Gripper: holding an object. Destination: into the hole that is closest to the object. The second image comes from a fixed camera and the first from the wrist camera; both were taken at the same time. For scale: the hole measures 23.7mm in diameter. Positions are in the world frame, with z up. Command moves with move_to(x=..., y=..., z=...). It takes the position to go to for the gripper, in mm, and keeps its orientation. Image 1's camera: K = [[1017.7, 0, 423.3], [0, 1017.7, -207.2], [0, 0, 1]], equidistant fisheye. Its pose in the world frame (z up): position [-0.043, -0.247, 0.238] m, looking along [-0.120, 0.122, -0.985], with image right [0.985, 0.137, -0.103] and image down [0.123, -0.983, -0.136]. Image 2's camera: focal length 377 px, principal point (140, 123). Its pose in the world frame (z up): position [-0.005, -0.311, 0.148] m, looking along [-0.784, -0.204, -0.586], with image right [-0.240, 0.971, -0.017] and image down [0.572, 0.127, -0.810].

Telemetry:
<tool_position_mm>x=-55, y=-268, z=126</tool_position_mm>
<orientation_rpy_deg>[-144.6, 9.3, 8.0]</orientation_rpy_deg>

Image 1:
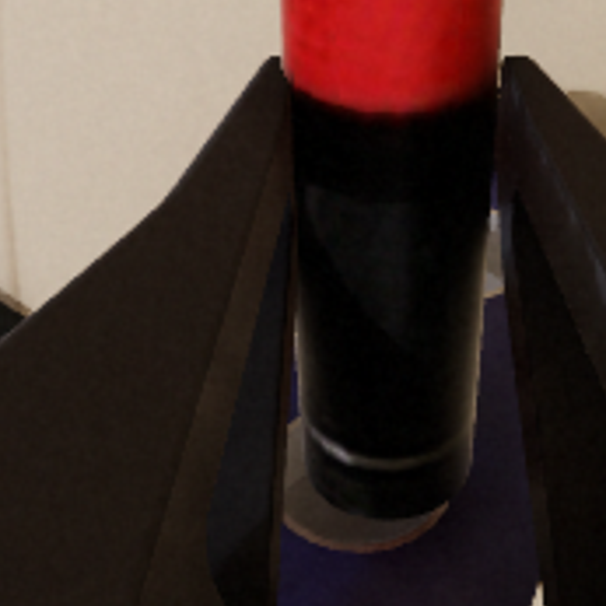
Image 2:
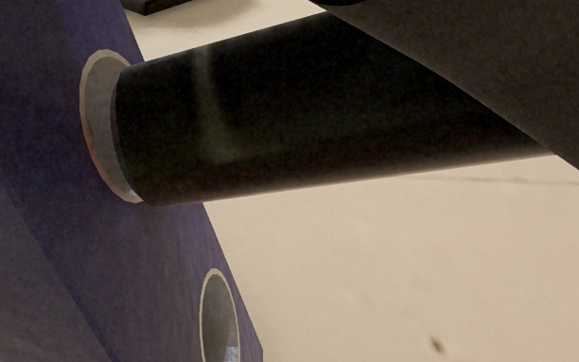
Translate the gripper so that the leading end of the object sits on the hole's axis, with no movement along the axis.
move_to(x=-59, y=-268, z=127)
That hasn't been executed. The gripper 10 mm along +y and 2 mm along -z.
move_to(x=-55, y=-258, z=124)
